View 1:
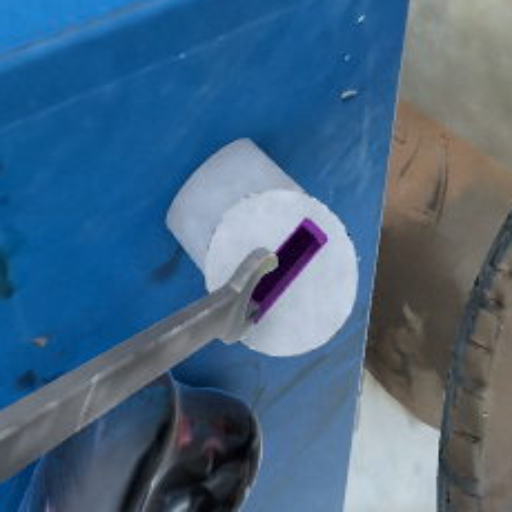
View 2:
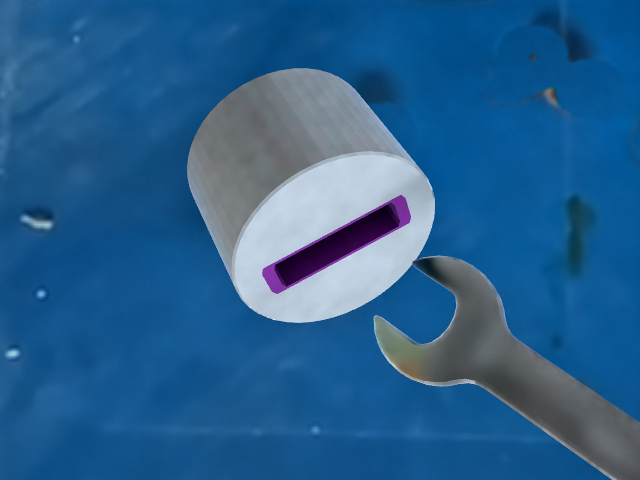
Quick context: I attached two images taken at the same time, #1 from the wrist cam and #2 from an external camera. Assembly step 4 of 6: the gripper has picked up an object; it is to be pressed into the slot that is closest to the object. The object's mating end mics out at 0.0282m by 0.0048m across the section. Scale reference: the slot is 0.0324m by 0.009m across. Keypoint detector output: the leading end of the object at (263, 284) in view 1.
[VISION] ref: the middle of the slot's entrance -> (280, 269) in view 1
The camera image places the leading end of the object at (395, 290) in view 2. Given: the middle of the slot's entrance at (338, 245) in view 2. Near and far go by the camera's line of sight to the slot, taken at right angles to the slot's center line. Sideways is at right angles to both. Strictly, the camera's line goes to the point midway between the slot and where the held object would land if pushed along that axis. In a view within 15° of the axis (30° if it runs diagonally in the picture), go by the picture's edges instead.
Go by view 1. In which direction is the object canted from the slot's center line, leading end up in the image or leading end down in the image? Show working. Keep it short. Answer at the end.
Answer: Leading end at (263, 284)
50 mm back along its center line: (179, 336)
If it were straight, that would be at (262, 311)
The difference has a component of 29.5 px down in the image
At about 4.54 px/mm, that's 29.5 / 4.54 = 6.5 mm
Its back end leans asin(6.5 / 50) = 7° that way, so its leading end points up in the image
Answer: up
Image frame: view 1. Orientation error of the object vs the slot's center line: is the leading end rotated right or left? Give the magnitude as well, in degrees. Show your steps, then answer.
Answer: Leading end at (263, 284)
50 mm back along its center line: (179, 336)
If it were straight, that would be at (262, 311)
The difference has a component of 84.7 px left
At about 4.06 px/mm, that's 84.7 / 4.06 = 20.9 mm
Its back end leans asin(20.9 / 50) = 25° that way, so its leading end points right
Answer: right, 25°
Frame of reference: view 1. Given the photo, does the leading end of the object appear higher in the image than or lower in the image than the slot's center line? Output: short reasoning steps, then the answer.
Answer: Leading end at (263, 284), slot at (280, 269)
Gap along the axis ≈ 17.7 mm
Pushed straight in, it lands at (263, 277)
Its miss has a component of 7.7 px down in the image
Scale that way ≈ 3.2 px/mm
Offset = 7.7 / 3.2 = 2.4 mm
Answer: lower
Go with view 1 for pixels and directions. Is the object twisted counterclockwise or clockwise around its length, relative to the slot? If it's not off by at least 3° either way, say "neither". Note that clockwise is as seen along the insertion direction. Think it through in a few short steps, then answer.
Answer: Across its leading end, its midline runs from (257, 280) to (270, 288)
Matched to the slot, that would run from (258, 278) to (268, 290)
So it's rolled about 18° counterclockwise
Answer: counterclockwise
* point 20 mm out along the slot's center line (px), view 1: (282, 276)
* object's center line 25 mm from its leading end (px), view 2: (487, 354)
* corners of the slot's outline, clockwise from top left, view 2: (272, 266), (393, 201), (401, 224), (284, 288)
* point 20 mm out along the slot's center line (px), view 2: (374, 303)
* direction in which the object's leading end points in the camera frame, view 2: [-0.74, -0.52, 0.42]
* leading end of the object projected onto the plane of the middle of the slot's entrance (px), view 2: (362, 240)
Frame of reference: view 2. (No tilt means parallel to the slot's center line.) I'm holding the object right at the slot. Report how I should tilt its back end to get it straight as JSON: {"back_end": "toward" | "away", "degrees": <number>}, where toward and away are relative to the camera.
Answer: {"back_end": "toward", "degrees": 16}
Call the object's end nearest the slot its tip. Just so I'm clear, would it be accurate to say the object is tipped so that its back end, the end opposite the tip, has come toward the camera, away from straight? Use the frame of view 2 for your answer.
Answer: No
